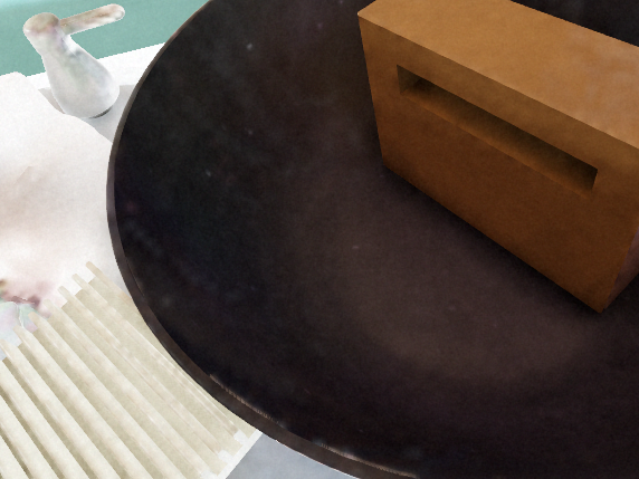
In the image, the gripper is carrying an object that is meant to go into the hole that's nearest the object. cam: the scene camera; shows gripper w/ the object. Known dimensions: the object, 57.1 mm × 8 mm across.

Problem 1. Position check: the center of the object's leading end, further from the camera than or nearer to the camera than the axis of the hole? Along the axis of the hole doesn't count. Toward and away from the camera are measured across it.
Further

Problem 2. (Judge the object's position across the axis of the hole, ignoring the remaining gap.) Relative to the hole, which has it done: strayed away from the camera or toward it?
away

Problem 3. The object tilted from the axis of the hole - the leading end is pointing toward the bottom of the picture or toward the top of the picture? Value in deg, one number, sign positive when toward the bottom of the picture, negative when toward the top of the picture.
-8

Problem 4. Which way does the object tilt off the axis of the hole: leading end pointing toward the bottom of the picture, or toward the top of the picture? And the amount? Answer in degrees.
8° up

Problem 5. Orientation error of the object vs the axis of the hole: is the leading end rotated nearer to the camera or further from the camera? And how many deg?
5° further

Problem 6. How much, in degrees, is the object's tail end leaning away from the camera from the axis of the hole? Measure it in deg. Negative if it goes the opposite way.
-5

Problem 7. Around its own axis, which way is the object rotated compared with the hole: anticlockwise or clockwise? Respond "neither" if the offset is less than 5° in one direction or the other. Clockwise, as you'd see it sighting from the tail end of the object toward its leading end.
neither

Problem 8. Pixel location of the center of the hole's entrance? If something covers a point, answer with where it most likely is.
(483, 125)

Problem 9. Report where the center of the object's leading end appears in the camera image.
(169, 333)

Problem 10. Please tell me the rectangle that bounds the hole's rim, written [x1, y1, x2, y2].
[396, 64, 598, 200]

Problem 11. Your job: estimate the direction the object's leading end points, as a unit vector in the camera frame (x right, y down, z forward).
[0.63, -0.68, 0.37]

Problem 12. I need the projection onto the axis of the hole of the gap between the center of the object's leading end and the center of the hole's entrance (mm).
86.1

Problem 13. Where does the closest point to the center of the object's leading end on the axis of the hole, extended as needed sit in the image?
(191, 364)

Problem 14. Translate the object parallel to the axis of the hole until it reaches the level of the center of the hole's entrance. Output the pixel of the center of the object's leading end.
(455, 108)
